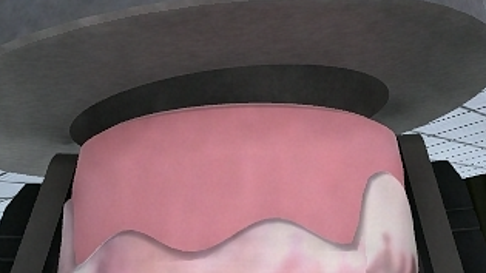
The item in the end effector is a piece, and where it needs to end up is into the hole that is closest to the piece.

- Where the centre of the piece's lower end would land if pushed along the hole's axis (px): (240, 116)
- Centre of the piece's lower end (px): (243, 145)
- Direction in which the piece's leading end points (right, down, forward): [-0.07, -0.92, 0.39]
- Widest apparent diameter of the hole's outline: 322 px
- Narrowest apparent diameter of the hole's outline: 89 px
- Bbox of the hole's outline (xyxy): [69, 64, 389, 161]
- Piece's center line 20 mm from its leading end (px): (245, 245)
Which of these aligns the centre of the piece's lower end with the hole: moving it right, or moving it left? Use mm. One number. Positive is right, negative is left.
-1
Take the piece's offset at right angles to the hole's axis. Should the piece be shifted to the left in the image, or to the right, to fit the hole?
It should be shifted to the left.
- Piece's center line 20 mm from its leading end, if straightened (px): (254, 244)
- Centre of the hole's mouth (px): (236, 123)
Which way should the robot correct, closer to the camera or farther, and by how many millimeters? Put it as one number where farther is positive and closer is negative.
+5 mm
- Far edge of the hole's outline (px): (240, 156)
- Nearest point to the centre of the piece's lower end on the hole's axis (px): (239, 151)
